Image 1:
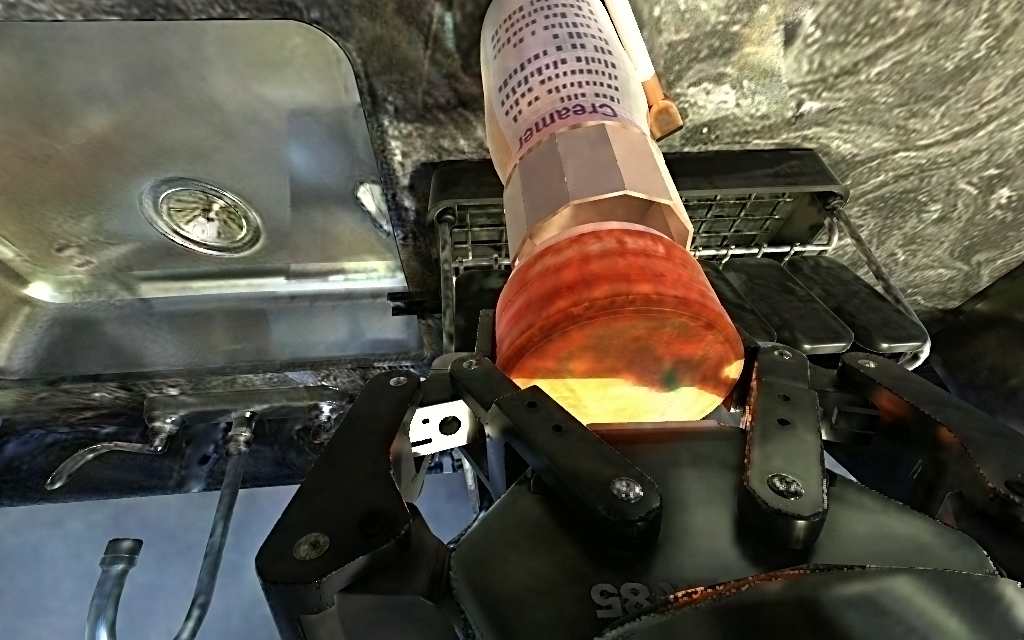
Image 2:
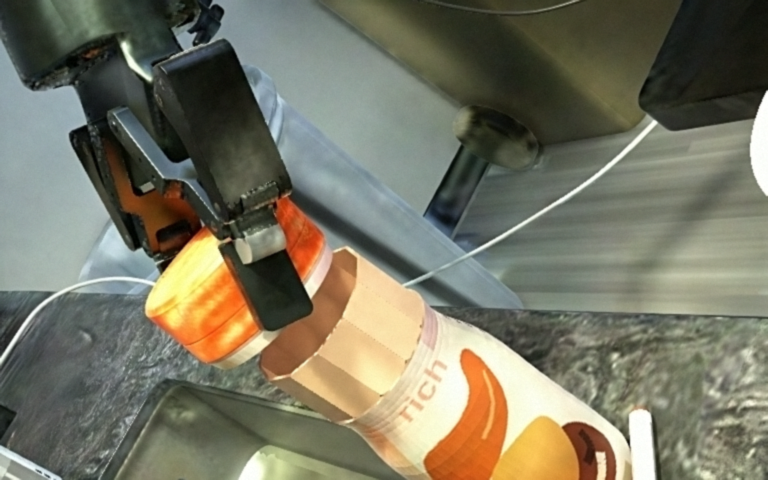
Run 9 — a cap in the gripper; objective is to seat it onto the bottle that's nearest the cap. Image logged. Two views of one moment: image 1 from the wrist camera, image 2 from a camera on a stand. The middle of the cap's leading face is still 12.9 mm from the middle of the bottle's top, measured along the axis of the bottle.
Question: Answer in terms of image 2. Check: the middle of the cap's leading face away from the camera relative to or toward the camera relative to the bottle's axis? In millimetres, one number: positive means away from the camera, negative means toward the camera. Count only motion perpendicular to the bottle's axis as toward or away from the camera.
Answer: 1.9

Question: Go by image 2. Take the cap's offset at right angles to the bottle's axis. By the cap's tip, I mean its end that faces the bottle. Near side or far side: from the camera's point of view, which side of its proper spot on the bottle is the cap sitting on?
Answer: Far side

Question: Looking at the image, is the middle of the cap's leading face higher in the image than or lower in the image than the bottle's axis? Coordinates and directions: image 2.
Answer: lower

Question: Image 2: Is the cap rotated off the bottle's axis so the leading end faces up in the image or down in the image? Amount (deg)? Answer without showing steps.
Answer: 9 degrees down

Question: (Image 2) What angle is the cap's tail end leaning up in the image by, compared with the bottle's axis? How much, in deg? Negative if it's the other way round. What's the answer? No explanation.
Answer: 9

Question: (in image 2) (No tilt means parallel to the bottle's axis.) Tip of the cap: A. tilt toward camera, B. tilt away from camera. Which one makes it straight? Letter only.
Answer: B

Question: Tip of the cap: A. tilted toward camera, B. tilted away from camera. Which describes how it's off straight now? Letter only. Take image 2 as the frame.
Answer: A
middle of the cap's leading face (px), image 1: [595, 301]
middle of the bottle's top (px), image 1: [600, 262]
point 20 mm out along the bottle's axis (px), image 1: [612, 307]
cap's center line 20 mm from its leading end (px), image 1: [605, 344]
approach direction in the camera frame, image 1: [-0.08, -0.83, 0.55]
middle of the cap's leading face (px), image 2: [274, 307]
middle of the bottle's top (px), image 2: [308, 312]
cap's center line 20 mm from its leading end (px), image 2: [239, 274]
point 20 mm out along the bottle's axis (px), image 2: [270, 286]
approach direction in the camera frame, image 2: [0.74, 0.54, 0.40]
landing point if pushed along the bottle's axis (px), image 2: [298, 323]
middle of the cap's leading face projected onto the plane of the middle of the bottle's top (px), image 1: [589, 272]

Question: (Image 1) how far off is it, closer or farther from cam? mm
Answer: farther, 4.2 mm

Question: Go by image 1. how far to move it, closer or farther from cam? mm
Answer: closer, 4.2 mm
